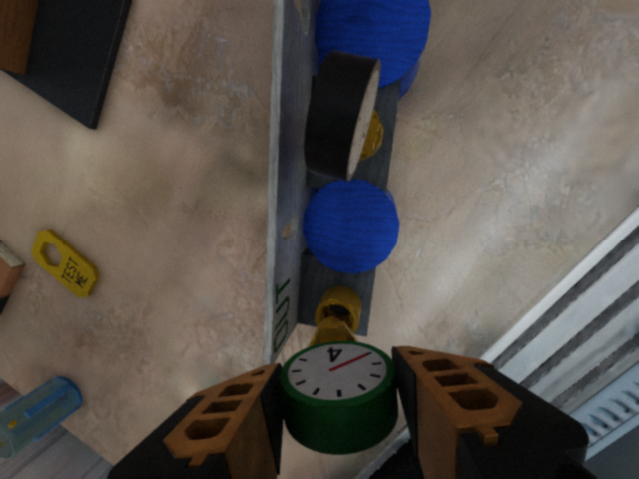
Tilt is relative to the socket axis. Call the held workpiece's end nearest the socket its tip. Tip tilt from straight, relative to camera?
11.3° away from the camera.
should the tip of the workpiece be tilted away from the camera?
no
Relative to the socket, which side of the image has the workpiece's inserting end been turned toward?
Left
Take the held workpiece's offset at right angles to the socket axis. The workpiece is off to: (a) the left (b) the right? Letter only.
a
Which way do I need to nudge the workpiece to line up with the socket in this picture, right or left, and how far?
Right, 1.3 mm
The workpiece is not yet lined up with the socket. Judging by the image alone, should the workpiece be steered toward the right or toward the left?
Toward the right
